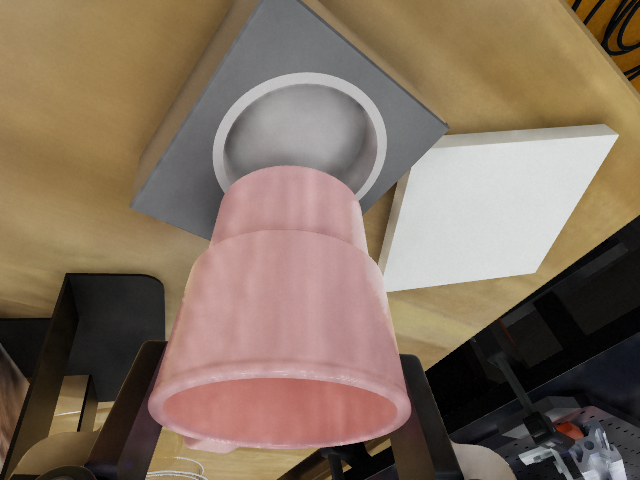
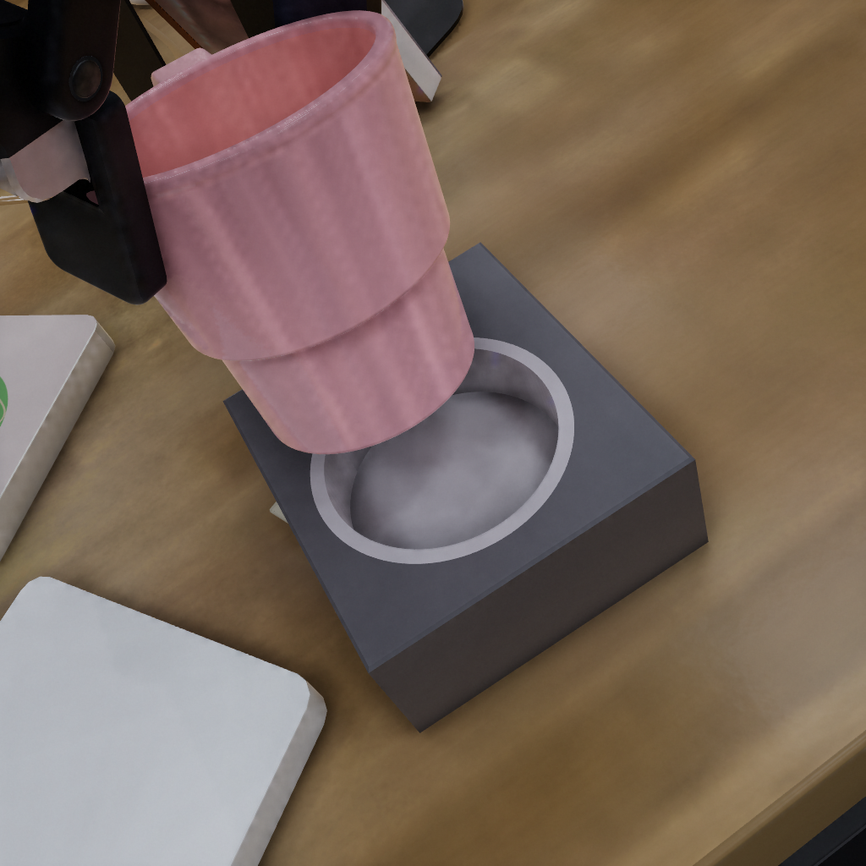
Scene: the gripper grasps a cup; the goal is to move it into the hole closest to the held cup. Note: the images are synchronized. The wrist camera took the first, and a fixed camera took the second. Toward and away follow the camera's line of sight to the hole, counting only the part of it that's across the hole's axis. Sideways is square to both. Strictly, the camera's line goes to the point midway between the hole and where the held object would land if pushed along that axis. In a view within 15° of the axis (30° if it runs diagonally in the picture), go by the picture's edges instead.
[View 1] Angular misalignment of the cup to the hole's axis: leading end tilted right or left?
Right
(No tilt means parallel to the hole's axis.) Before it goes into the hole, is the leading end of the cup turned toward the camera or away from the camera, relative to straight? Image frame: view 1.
toward
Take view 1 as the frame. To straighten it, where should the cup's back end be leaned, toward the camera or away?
It should be leaned toward the camera.
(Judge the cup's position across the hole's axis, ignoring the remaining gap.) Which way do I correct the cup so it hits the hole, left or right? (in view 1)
right
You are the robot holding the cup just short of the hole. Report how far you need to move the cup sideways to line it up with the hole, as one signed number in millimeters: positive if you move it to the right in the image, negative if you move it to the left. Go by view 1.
+8 mm
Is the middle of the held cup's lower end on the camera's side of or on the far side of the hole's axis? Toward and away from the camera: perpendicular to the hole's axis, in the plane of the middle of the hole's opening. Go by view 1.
Far side
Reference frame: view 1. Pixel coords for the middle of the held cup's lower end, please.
(291, 216)
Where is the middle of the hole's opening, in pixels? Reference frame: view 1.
(302, 159)
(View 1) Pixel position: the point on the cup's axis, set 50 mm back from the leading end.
(284, 358)
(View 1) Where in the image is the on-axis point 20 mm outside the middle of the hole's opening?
(312, 195)
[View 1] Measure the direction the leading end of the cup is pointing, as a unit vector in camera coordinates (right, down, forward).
[-0.01, -0.79, 0.61]
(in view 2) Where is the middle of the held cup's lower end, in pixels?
(372, 380)
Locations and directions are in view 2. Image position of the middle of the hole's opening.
(437, 442)
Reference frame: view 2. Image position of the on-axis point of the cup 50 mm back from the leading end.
(266, 172)
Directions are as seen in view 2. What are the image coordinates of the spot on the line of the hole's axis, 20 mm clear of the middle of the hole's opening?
(408, 383)
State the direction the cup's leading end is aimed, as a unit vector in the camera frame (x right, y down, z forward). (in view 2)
[0.35, 0.73, 0.59]
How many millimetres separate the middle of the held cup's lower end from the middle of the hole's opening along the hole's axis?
11 mm
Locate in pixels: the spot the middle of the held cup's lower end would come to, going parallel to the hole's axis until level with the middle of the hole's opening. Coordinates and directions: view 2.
(388, 411)
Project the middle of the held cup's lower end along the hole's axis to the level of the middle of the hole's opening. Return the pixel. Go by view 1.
(287, 196)
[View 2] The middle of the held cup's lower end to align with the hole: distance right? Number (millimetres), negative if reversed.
6
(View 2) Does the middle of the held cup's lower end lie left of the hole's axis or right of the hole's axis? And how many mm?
Left, 6 mm
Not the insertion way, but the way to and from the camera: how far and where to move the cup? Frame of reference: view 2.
14 mm closer to the camera
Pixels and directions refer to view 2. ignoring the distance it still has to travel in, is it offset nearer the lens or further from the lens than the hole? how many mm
further from the lens, 14 mm
